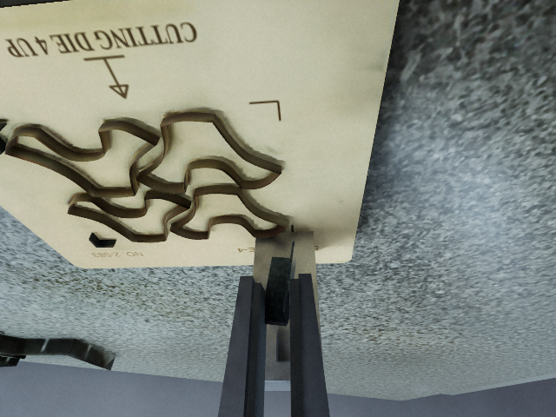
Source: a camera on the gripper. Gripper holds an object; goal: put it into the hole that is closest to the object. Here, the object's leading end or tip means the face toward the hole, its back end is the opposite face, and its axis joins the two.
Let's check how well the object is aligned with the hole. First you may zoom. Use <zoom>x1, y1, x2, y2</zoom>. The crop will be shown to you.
<zoom>190, 230, 370, 410</zoom>
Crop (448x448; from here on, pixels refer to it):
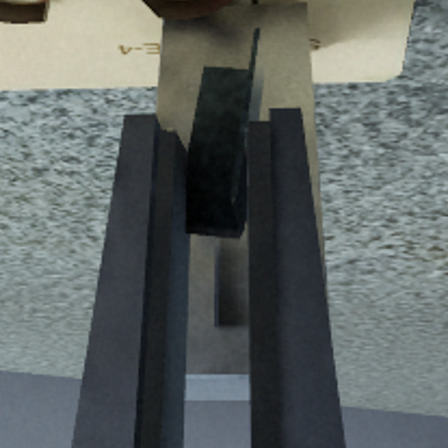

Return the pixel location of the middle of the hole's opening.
(247, 249)

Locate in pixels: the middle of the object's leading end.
(222, 147)

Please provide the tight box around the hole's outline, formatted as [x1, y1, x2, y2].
[213, 179, 282, 327]

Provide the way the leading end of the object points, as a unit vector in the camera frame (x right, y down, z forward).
[0.11, 0.64, 0.76]

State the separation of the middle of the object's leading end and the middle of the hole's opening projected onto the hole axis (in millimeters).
54.7 mm

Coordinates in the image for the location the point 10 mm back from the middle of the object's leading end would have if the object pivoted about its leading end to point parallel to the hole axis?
(214, 114)

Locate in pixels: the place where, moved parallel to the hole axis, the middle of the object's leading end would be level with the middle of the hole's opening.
(253, 268)

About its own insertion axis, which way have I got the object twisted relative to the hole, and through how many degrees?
Clockwise, through 8 degrees.

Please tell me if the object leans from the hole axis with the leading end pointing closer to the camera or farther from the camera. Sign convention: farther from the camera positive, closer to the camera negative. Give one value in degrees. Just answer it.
-1

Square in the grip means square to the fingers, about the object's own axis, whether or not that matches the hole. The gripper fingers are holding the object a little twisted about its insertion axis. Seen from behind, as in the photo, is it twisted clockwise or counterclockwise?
Clockwise

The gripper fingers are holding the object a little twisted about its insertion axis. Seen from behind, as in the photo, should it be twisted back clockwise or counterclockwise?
Counterclockwise

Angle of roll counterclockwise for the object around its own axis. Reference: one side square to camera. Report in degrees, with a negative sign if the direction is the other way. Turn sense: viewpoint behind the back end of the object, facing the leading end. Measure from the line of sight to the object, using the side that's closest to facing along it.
-22

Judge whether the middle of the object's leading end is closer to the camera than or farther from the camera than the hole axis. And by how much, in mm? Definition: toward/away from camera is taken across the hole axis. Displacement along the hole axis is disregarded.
closer, 3.8 mm
